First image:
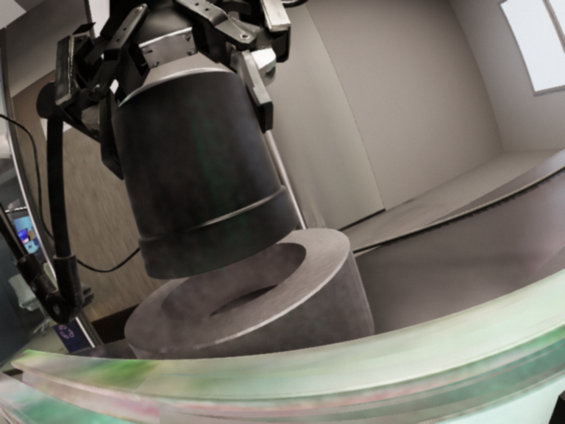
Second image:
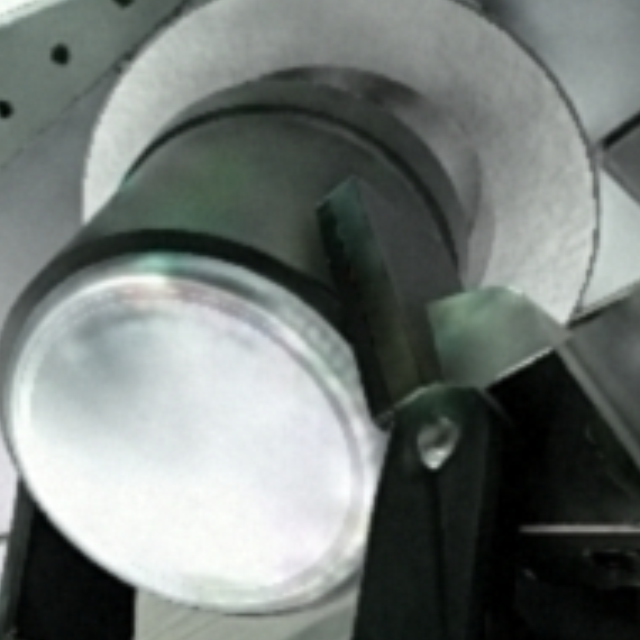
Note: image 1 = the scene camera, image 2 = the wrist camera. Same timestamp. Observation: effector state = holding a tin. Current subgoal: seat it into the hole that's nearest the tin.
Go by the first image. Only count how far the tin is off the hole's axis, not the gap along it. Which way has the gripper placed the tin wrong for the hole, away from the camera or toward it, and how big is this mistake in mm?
Toward the camera, 5.8 mm.

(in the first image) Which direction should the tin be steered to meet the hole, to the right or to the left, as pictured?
It should be steered to the left.

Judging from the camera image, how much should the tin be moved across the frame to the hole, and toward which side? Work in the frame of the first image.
2.3 mm toward the left

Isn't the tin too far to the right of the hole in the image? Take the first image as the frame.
Yes

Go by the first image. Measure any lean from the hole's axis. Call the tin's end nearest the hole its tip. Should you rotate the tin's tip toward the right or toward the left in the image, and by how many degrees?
Toward the right, 2.6°

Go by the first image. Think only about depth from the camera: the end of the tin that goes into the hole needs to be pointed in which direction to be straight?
Toward the camera

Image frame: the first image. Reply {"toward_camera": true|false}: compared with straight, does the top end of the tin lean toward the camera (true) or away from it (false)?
{"toward_camera": true}

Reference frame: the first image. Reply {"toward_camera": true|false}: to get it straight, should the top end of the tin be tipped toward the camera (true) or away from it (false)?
{"toward_camera": false}
